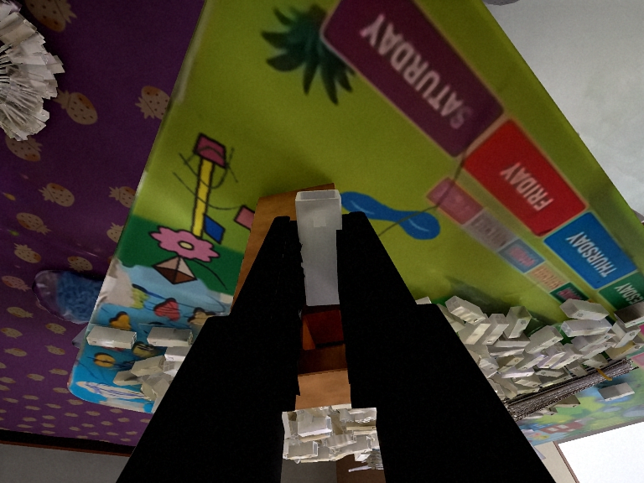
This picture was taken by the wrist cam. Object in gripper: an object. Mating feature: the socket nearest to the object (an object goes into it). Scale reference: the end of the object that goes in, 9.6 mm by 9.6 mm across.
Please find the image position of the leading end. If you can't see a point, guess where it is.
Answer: x=324, y=295

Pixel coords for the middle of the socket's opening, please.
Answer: x=322, y=328

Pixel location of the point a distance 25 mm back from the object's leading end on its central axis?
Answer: x=318, y=199

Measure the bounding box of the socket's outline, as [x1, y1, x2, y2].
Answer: [302, 309, 344, 350]

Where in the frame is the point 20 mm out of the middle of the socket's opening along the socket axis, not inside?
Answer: x=304, y=276

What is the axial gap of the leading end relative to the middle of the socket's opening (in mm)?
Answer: 6 mm

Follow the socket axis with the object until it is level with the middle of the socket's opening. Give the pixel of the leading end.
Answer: x=328, y=309

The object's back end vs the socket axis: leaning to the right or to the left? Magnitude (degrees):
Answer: right, 12 degrees

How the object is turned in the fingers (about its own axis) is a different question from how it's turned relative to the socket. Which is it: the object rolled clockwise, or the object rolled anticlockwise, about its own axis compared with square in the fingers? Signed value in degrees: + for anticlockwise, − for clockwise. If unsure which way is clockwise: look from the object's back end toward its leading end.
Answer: 0

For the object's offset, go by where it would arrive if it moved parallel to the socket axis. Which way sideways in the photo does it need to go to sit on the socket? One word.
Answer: left

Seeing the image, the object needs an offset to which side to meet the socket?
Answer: The left

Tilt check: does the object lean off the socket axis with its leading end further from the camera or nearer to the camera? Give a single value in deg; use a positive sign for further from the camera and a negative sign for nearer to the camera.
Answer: -16

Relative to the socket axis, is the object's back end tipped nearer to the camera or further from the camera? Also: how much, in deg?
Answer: further, 16 degrees

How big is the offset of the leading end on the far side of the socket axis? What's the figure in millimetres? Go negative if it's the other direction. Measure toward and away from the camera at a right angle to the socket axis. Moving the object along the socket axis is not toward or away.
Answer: +5

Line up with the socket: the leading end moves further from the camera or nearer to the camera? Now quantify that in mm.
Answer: nearer, 5 mm
